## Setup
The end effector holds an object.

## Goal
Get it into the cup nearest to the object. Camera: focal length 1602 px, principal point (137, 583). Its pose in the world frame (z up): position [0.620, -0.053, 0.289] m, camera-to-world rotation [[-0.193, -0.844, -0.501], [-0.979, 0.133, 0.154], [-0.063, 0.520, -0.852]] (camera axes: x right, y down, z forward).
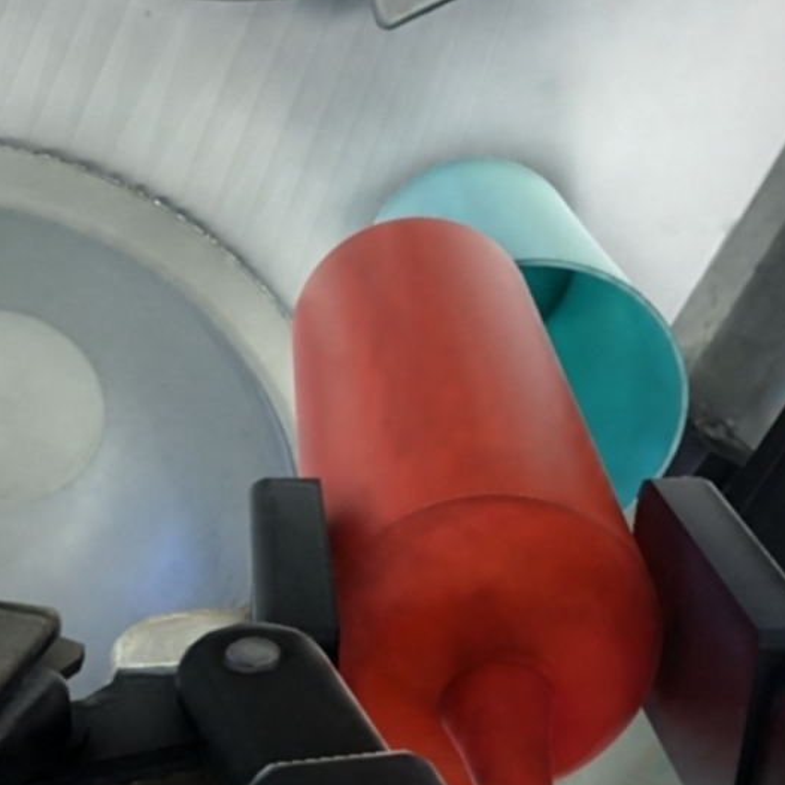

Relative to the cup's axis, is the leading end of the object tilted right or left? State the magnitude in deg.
0 deg
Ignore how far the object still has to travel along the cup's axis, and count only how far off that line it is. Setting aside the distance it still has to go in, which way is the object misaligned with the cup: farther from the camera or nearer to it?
Nearer
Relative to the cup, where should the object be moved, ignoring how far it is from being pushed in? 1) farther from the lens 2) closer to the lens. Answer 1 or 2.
1
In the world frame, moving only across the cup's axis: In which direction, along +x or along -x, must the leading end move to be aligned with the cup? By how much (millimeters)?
-x, 17.4 mm
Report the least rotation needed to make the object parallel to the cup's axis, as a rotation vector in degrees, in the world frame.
[0, 0, 0]
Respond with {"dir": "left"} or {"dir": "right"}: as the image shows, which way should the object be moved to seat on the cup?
{"dir": "right"}
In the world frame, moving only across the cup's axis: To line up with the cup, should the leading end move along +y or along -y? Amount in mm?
-y, 14.6 mm
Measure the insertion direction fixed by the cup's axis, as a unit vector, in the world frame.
[0.00, 0.00, -1.00]
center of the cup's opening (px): (520, 415)
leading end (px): (410, 327)
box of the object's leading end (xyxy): [292, 212, 529, 434]
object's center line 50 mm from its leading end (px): (447, 490)
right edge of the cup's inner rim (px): (680, 370)
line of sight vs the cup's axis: 27 deg
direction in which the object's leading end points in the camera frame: [0.06, -0.52, 0.85]
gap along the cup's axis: 1.7 mm
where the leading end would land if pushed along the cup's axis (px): (409, 323)
